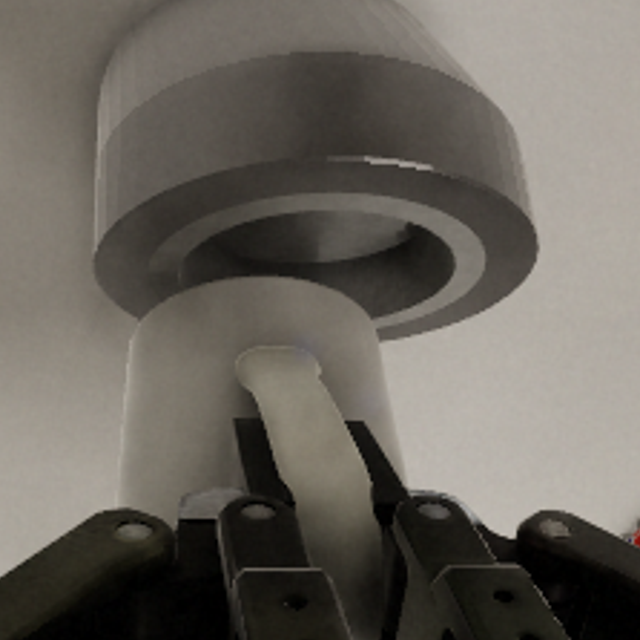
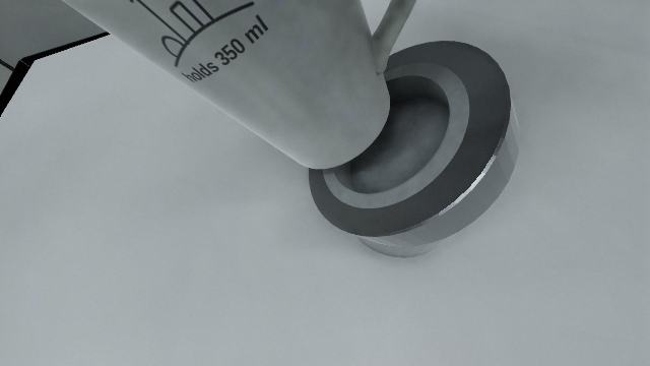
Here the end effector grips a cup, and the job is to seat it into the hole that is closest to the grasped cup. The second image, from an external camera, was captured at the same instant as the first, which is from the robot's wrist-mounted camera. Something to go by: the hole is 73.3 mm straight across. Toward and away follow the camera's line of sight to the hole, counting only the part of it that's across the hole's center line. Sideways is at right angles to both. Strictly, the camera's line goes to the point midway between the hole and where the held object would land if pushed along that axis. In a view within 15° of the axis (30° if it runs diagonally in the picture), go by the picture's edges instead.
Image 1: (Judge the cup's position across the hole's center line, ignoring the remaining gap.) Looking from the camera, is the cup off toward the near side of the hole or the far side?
Far side
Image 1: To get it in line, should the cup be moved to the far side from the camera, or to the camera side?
To the camera side, 21 mm.
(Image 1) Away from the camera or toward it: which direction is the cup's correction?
Toward the camera.
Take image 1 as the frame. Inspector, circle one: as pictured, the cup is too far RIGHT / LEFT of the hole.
Left
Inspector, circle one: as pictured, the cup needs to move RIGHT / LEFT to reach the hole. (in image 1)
Right
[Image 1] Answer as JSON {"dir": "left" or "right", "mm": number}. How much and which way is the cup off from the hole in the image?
{"dir": "left", "mm": 18}
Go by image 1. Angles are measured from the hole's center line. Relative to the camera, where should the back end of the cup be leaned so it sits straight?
Away from the camera
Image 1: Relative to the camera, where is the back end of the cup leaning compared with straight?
Toward the camera
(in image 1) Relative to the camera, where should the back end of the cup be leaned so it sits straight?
Away from the camera
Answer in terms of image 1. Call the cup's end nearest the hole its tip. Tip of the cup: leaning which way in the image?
Left
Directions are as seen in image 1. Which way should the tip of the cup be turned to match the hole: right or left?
Right
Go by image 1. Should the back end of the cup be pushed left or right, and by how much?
Left, 2°
